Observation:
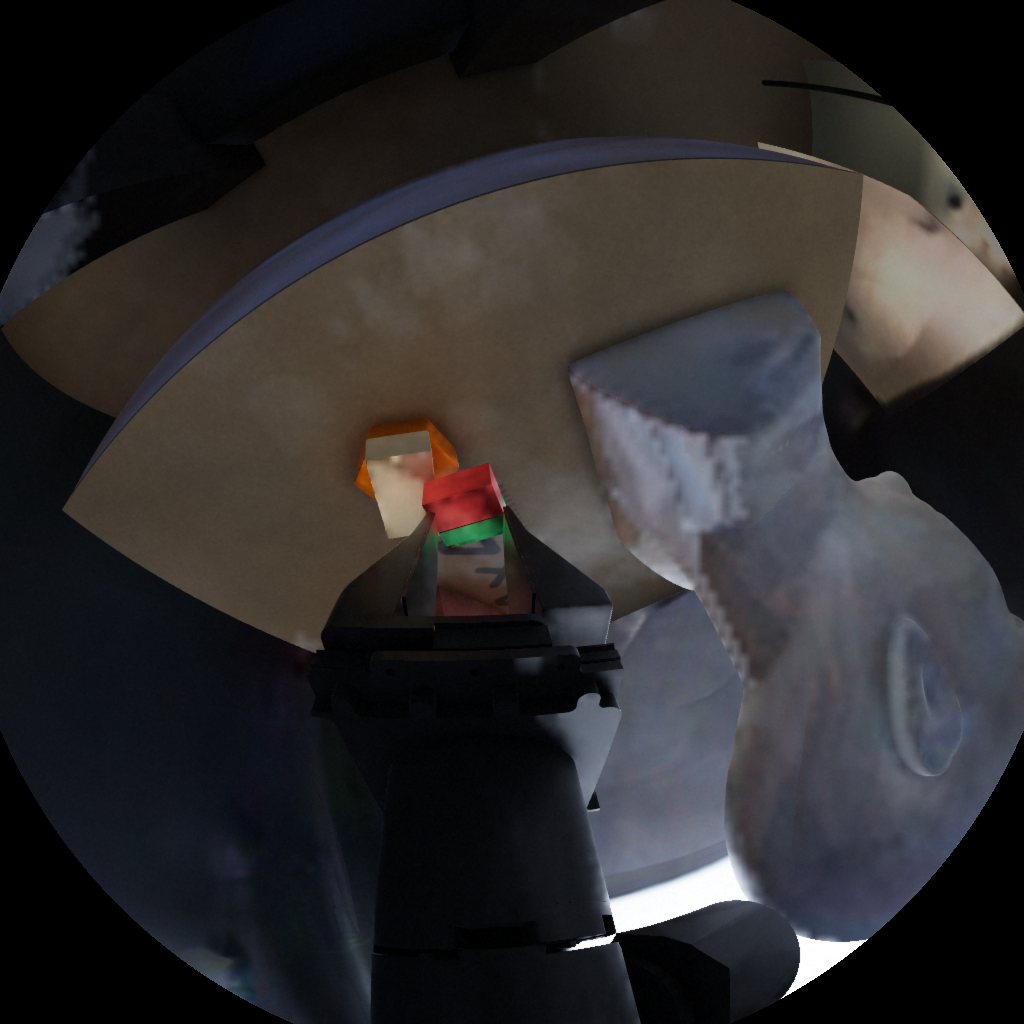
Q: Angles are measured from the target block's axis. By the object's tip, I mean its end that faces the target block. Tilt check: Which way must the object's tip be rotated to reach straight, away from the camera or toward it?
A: The tip must be rotated 10° toward the camera.

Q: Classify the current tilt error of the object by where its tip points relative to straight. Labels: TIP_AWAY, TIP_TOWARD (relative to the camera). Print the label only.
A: TIP_AWAY

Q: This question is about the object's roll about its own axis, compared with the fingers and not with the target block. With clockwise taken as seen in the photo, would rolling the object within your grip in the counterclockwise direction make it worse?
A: Yes

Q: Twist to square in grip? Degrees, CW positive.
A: +18°

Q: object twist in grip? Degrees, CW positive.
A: -18°

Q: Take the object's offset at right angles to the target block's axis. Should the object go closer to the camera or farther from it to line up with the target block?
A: Farther

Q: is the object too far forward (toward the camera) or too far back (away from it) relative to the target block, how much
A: too far forward, 2.2 mm

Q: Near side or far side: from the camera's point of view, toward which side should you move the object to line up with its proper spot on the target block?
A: Far side

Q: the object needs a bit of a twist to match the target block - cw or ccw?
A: cw

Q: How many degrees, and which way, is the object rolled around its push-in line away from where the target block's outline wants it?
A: 18° counterclockwise.

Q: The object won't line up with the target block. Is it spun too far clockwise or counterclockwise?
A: It's spun 18° too far counterclockwise.

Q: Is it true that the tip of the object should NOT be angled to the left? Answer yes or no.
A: no

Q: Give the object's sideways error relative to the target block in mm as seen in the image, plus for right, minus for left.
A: +28.1 mm

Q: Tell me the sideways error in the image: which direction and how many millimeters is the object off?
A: Right, 28.1 mm

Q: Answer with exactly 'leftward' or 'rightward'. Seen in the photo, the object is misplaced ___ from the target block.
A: rightward
